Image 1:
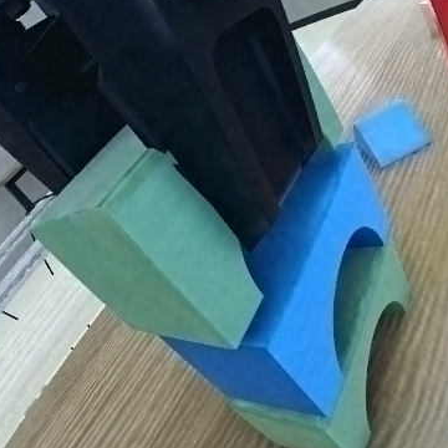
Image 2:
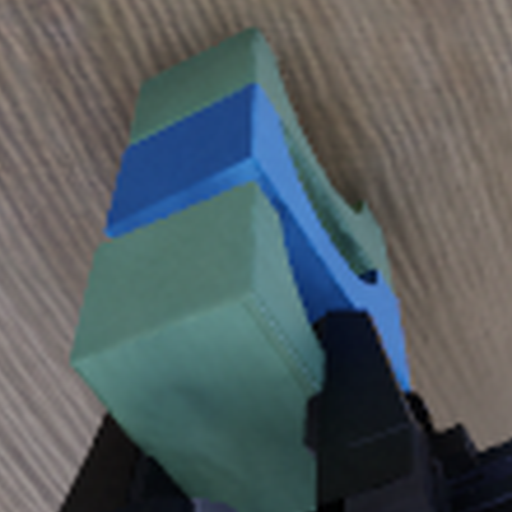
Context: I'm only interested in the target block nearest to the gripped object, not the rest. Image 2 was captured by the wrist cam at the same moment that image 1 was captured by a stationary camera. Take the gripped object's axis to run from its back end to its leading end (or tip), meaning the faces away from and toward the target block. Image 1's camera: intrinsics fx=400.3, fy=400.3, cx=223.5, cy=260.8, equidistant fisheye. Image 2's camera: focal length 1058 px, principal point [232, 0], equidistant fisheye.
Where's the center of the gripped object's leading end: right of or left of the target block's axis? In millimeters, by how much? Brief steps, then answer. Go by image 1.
Leading end at [247, 220], target block at [263, 226]
Gap along the axis ≈ 3.2 mm
Pushed straight on, it lands at [255, 231]
Its miss has a component of 9.9 px left
Scale that way ≈ 4.57 px/mm
Offset = 9.9 / 4.57 = 2.2 mm
Final answer: 2.2 mm left
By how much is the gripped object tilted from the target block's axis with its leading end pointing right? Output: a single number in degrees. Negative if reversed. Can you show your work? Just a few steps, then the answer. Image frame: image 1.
Leading end at [247, 220]
10 mm back along its center line: [222, 186]
If it were straight, that would be at [223, 185]
The difference has a component of 0.7 px left
At about 4.92 px/mm, that's 0.7 / 4.92 = 0.1 mm
Its back end leans asin(0.1 / 10) = 1° that way, so its leading end points right
Final answer: 1
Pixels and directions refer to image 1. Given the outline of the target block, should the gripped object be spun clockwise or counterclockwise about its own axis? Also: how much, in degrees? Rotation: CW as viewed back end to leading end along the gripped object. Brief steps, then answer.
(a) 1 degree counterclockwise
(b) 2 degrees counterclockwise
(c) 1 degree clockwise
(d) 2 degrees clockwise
Across its leading end, its midline runs from [176, 340] to [295, 140]
Matched to the target block, that would run from [180, 341] to [292, 141]
So it's rolled about 2° clockwise
Final answer: b
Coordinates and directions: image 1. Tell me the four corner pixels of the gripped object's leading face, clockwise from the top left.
[252, 151], [346, 128], [237, 351], [132, 331]
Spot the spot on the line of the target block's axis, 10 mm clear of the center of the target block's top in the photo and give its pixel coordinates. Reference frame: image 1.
[240, 191]
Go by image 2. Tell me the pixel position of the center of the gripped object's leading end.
[261, 340]
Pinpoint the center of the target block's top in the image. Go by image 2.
[265, 319]
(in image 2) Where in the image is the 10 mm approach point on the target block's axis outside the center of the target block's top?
[264, 355]
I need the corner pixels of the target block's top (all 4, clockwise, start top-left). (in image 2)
[98, 230], [254, 154], [415, 394], [273, 451]
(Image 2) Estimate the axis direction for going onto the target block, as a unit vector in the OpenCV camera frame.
[0.03, -0.36, 0.93]
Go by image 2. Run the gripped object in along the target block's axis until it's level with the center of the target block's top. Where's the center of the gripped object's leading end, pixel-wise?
[261, 328]
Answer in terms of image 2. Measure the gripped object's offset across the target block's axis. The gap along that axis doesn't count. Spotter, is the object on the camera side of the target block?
No
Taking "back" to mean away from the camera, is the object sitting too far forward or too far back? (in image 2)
too far back
